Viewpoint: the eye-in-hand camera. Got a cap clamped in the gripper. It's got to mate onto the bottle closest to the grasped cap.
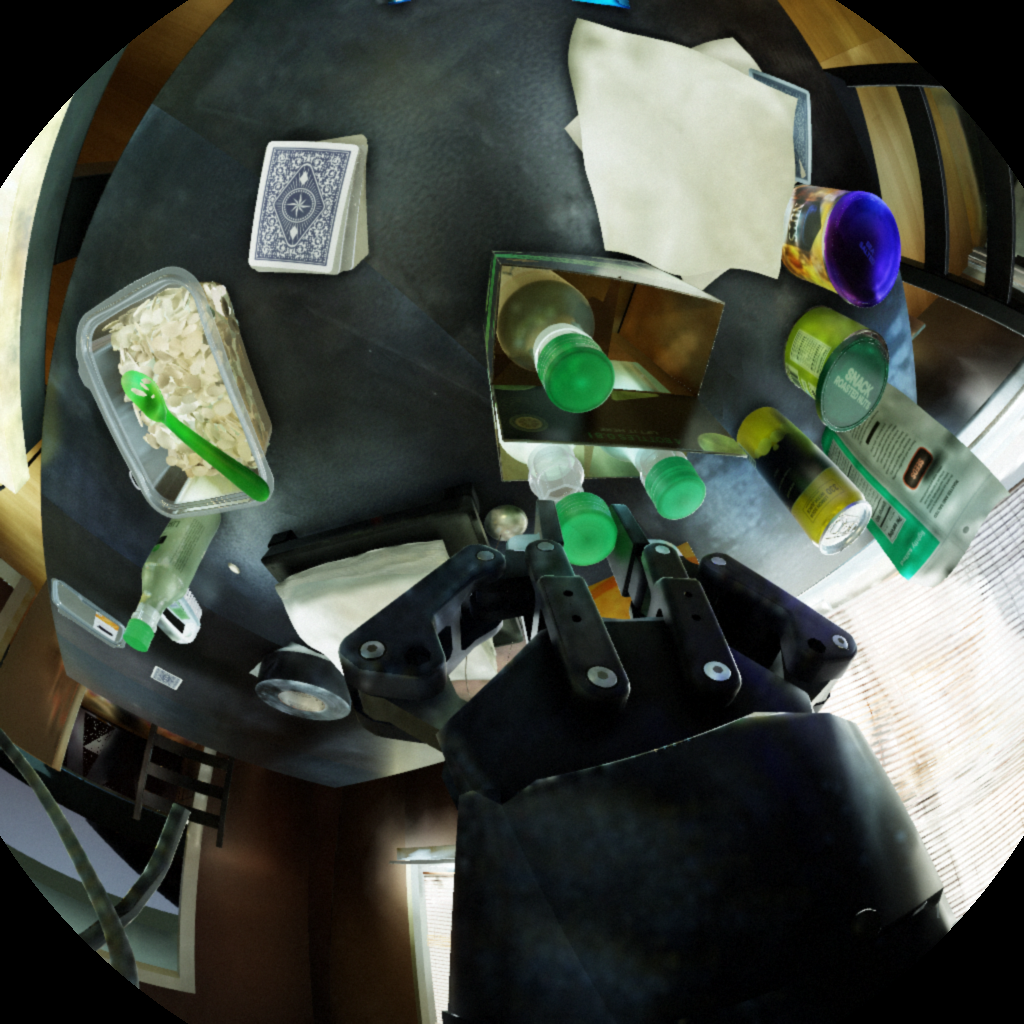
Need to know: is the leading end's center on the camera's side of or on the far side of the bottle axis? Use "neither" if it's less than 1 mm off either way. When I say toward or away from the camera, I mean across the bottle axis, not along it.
Far side

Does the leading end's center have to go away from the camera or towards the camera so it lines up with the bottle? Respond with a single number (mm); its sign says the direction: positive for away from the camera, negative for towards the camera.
-5.4

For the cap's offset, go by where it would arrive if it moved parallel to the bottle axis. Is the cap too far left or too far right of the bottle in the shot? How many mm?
Right, 4.1 mm

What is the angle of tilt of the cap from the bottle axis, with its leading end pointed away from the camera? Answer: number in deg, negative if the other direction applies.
16

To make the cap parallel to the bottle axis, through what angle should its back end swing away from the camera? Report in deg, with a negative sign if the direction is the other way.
16

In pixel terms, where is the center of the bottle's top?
(564, 502)

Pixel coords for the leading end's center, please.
(579, 518)

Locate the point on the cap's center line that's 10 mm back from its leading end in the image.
(583, 529)

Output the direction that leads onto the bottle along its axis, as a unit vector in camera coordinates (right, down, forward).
[-0.10, -0.65, 0.75]

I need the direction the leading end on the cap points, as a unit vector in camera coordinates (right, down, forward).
[-0.01, -0.44, 0.90]

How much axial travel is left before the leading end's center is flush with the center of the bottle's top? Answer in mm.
5.9 mm

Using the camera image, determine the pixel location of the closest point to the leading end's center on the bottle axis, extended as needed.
(567, 512)

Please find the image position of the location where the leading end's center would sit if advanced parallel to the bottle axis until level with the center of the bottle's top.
(576, 509)

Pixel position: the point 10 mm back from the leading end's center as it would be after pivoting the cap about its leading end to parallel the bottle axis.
(584, 534)
